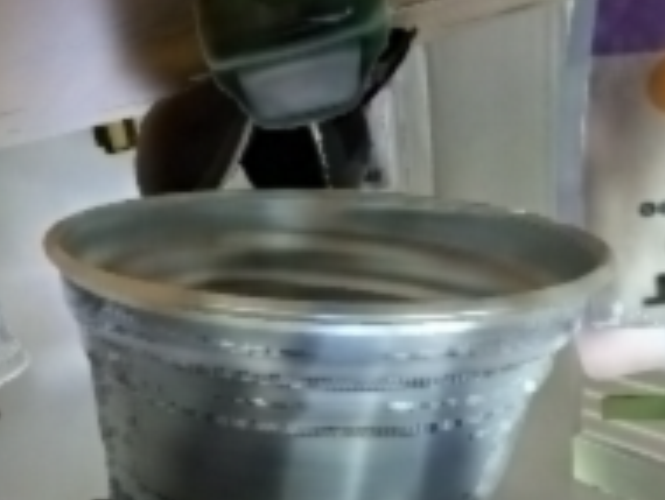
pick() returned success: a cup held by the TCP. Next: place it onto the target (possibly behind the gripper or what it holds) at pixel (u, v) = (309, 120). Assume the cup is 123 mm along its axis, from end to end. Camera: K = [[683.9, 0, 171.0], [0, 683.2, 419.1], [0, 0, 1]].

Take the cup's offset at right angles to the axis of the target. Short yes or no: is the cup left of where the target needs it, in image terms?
Yes

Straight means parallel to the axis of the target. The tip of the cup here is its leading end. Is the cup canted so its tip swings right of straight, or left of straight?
Right

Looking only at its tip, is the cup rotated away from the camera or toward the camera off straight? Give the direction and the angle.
Toward the camera, 2°

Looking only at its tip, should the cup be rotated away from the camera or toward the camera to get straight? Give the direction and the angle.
Away from the camera, 2°
